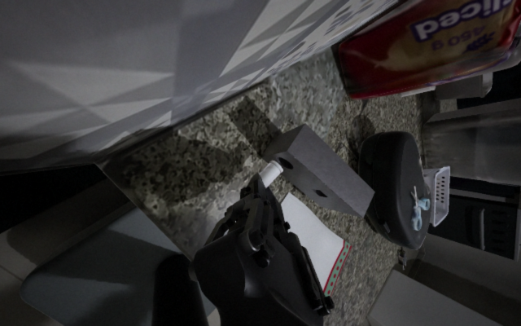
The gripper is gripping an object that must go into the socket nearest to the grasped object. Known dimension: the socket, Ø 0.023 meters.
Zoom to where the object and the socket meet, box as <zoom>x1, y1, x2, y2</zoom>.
<zoom>230, 120, 330, 220</zoom>
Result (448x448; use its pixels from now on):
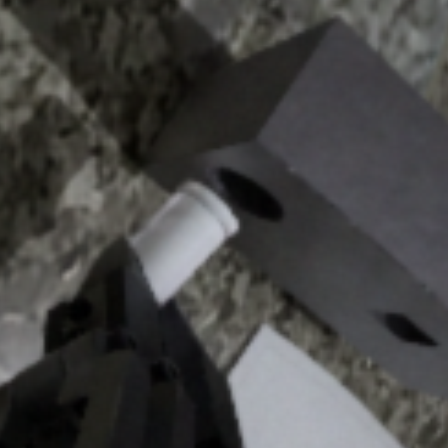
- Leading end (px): [211, 203]
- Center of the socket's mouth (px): [244, 194]
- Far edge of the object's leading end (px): [207, 211]
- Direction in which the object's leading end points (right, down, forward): [0.69, -0.70, 0.20]
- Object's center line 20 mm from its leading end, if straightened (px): [169, 266]
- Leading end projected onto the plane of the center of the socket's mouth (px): [225, 183]
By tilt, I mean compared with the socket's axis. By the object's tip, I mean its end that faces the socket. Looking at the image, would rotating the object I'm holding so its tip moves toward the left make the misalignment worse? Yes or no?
No
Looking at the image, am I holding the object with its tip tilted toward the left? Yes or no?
No
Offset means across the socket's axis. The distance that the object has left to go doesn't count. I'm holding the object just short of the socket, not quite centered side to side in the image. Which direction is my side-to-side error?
Leftward.
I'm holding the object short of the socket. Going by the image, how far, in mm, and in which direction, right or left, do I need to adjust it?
5.6 mm, right
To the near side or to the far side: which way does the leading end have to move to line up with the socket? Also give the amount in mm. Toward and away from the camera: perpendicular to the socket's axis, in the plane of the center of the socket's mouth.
Can't tell exactly from this view: somewhere between 3.0 mm to the near side and 9.0 mm to the far side. A closer look or another angle would help.
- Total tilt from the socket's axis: 10.1°
